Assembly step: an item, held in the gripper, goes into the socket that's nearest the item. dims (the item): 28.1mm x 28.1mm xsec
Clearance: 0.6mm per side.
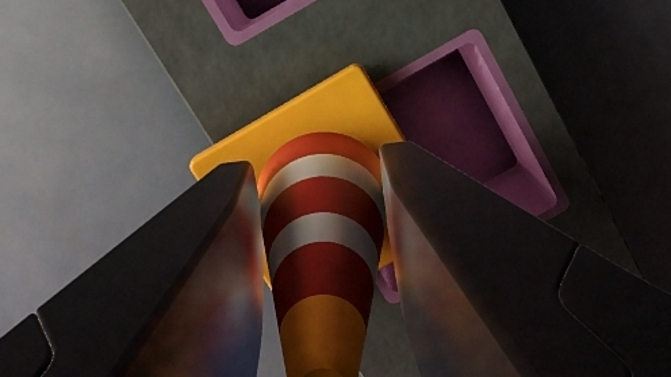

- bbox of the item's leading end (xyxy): [189, 59, 453, 310]

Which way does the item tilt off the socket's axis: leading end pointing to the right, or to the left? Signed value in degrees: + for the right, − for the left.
1.0
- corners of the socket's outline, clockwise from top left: (298, 138), (473, 39), (559, 203), (393, 294)
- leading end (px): (324, 190)
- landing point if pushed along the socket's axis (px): (323, 184)
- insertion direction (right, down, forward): [-0.06, -0.19, 0.98]
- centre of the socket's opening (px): (432, 171)

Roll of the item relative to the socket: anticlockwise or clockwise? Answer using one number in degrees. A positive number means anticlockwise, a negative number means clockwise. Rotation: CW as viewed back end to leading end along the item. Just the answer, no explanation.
0.8

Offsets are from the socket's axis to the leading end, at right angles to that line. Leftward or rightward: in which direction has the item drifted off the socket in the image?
Leftward

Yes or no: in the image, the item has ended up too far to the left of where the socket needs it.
Yes
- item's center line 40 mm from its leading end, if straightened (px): (330, 355)
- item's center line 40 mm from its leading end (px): (322, 356)
